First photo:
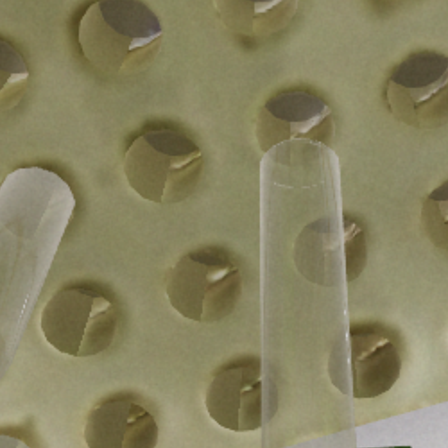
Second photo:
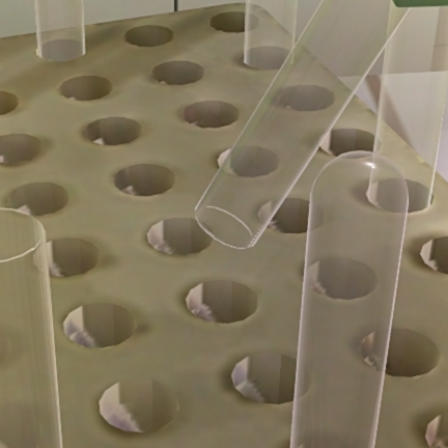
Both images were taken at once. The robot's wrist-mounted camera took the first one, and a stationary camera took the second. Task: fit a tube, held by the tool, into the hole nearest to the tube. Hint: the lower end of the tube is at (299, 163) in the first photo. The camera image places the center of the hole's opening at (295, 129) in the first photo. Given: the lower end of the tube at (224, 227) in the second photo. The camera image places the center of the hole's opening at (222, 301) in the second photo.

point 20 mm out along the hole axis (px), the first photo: (296, 177)
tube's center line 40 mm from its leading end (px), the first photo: (307, 408)
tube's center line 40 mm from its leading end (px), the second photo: (359, 15)
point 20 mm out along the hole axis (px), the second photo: (225, 201)
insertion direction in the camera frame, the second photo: [0.07, 0.79, 0.61]
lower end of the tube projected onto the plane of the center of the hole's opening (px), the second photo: (221, 299)
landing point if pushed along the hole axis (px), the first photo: (299, 129)
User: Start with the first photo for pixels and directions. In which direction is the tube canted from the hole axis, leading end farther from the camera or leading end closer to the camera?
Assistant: closer
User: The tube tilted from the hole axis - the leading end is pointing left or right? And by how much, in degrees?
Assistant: left, 1 deg
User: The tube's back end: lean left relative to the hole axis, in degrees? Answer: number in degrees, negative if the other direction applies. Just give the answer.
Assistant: -1
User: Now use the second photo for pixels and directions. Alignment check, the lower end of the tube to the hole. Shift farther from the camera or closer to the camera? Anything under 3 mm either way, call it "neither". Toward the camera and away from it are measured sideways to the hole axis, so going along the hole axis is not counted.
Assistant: neither
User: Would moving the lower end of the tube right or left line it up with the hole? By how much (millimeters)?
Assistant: right, 0.1 mm
